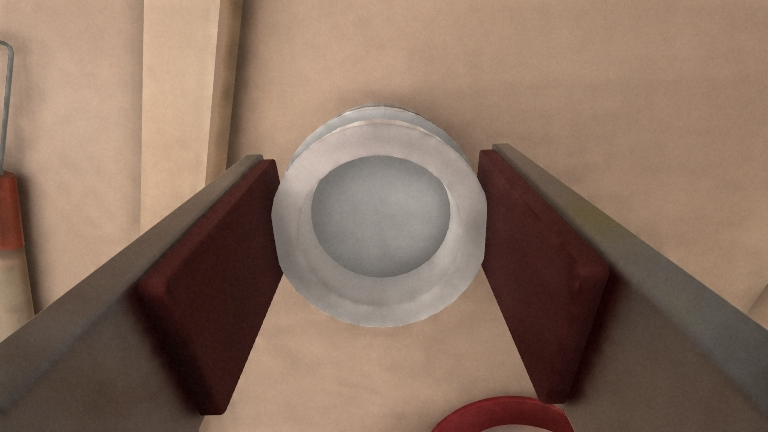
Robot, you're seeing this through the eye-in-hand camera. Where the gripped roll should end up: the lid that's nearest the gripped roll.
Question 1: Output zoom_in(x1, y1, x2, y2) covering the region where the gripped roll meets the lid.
zoom_in(270, 0, 700, 430)
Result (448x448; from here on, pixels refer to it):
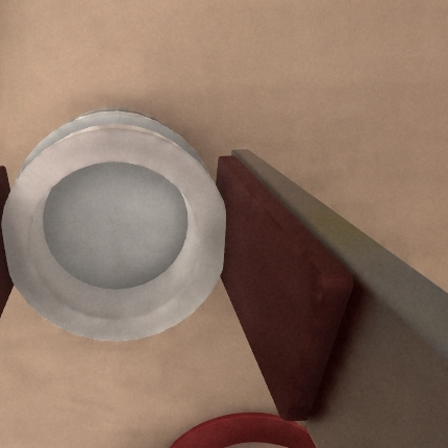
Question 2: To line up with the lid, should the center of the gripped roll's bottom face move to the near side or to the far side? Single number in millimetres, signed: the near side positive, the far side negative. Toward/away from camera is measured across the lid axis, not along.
+0.2
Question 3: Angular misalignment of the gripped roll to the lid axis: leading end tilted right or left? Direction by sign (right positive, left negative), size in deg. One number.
+0.4
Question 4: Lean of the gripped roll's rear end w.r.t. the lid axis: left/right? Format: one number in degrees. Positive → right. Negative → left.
-0.4
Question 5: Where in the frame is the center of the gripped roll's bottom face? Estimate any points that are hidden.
(115, 224)
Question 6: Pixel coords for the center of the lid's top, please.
(114, 222)
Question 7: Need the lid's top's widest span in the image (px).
210
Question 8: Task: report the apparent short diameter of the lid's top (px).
196
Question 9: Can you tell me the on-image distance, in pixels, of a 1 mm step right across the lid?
4.3
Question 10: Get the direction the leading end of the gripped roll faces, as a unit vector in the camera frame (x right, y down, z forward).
[0.00, -0.34, 0.94]
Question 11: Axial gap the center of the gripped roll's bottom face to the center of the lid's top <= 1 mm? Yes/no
yes
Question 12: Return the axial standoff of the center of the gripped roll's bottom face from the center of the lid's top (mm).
0.8
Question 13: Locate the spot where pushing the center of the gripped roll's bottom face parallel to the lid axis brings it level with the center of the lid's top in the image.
(115, 223)
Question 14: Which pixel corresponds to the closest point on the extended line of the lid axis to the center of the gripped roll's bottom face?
(114, 224)
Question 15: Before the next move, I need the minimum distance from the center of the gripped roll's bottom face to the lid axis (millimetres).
0.3
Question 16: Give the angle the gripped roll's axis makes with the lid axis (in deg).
0.5
